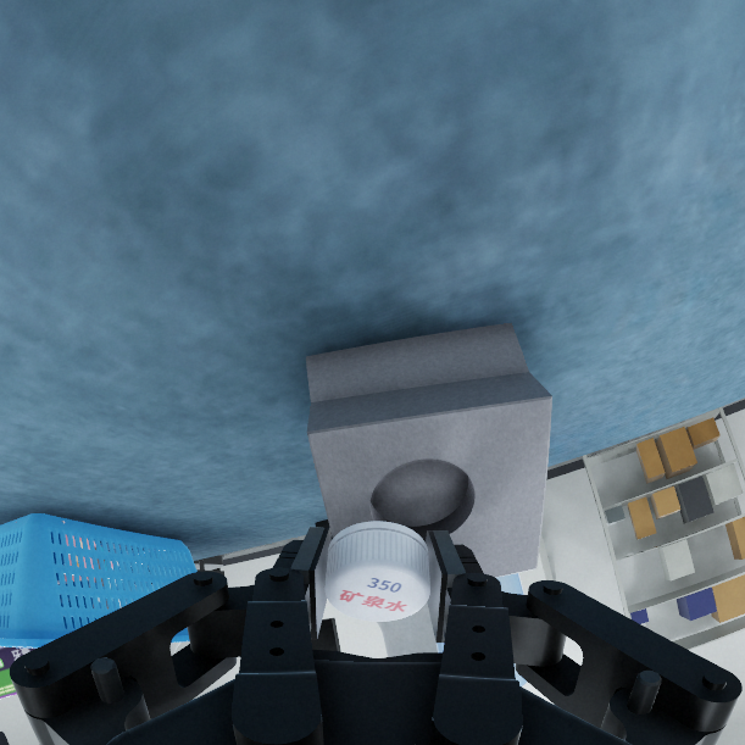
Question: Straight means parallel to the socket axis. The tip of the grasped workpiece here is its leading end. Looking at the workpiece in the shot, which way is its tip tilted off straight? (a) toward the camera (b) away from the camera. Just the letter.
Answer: a

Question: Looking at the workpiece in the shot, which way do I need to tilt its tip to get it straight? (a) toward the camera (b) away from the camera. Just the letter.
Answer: b

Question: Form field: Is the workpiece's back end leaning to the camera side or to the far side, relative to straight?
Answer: The back end leans 5° to the far side.

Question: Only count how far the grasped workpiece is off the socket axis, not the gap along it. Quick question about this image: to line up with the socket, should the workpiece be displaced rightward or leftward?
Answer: It should be displaced rightward.

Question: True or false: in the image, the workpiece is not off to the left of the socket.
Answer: False

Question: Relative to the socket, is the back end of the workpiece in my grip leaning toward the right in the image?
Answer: No

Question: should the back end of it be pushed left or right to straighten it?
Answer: right

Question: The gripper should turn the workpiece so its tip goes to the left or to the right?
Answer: So the tip goes to the left.

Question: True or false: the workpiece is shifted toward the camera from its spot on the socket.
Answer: False

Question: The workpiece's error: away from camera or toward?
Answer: Away from the camera.

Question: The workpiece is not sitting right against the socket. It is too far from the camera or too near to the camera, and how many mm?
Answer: Too far from the camera, by 1.7 mm.
